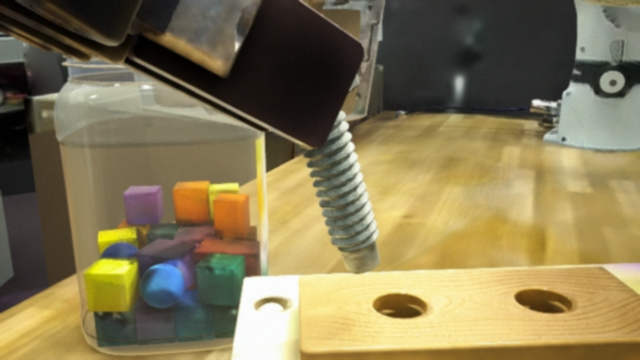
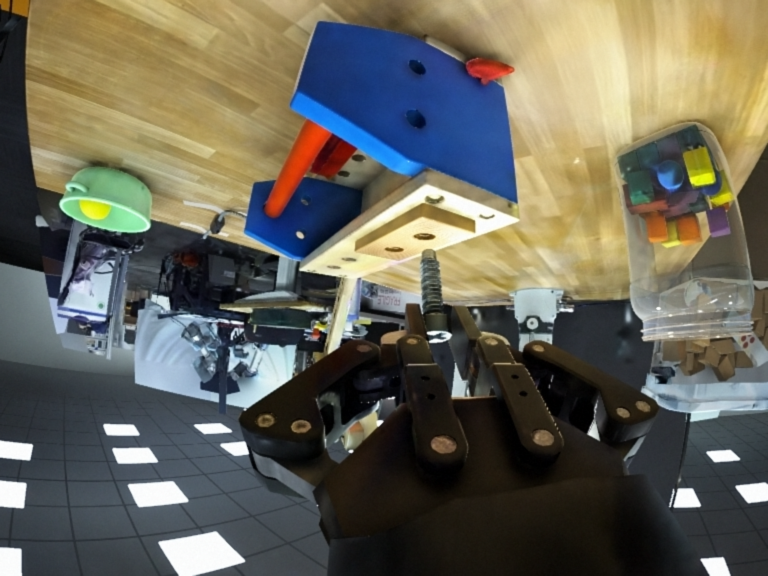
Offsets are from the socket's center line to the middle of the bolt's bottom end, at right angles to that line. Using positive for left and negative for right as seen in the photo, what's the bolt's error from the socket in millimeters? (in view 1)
+9 mm

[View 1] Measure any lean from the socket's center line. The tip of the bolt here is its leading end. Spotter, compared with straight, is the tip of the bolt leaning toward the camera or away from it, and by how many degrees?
Away from the camera, 7°

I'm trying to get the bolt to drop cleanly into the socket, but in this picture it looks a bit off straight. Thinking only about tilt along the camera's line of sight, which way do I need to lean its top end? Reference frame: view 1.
Away from the camera

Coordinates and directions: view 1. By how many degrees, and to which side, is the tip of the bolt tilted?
15° to the right

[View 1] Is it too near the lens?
Yes

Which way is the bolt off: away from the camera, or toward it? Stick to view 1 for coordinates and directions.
toward
